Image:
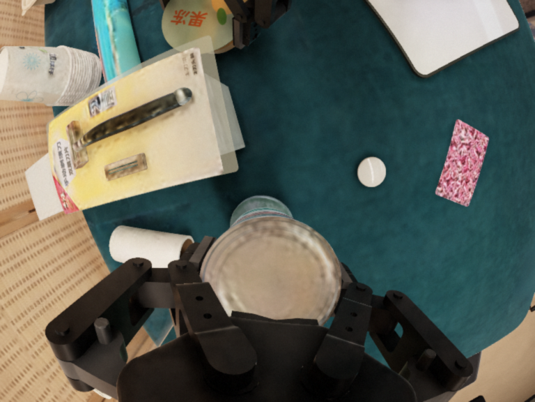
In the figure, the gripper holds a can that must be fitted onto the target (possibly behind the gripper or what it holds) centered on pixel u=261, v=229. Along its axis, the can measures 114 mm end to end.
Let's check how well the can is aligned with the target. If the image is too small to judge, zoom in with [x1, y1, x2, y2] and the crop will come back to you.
[140, 110, 370, 340]
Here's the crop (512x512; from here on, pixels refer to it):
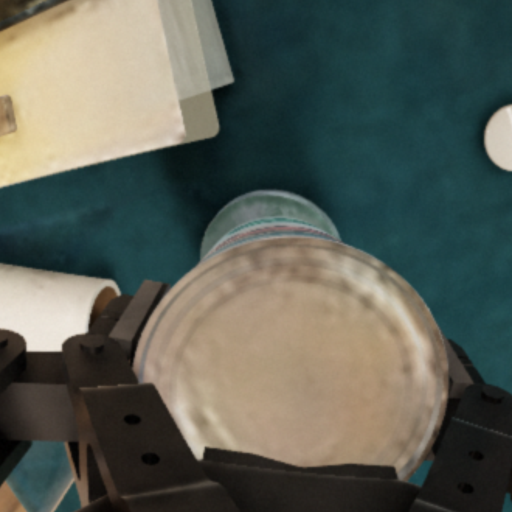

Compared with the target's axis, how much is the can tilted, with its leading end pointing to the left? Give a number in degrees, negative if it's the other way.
4

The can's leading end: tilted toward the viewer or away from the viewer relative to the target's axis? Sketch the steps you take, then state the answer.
Leading end at (276, 296)
50 mm back along its center line: (282, 324)
If it were straight, that would be at (256, 362)
The difference has a component of 40.5 px toward the viewer
At about 2.63 px/mm, that's 40.5 / 2.63 = 15.4 mm
Its back end leans asin(15.4 / 50) = 18° that way, so its leading end points away from the viewer
Answer: away
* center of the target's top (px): (270, 264)
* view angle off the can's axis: 11°
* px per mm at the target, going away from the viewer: 2.0
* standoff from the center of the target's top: 29.5 mm
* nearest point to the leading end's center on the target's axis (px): (259, 292)
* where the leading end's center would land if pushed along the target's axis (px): (285, 267)
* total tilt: 19°
